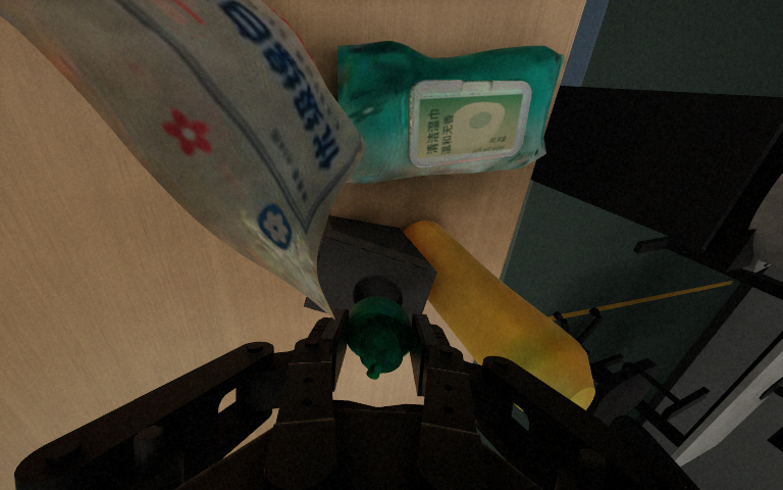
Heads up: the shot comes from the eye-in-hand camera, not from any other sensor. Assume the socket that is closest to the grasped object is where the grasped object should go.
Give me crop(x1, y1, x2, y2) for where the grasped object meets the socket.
crop(310, 210, 480, 380)
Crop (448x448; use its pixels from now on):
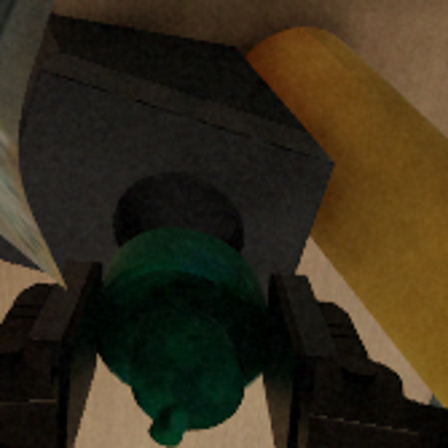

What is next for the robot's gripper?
Move the grasped object 4.1 mm farther from the camera. Then guide it straight in.
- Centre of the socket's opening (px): (179, 229)
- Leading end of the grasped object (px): (184, 295)
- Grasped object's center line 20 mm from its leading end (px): (185, 338)
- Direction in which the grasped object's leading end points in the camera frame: [-0.05, -0.15, 0.99]
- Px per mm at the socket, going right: 3.5
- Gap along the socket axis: 56.9 mm
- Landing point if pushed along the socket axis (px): (181, 215)
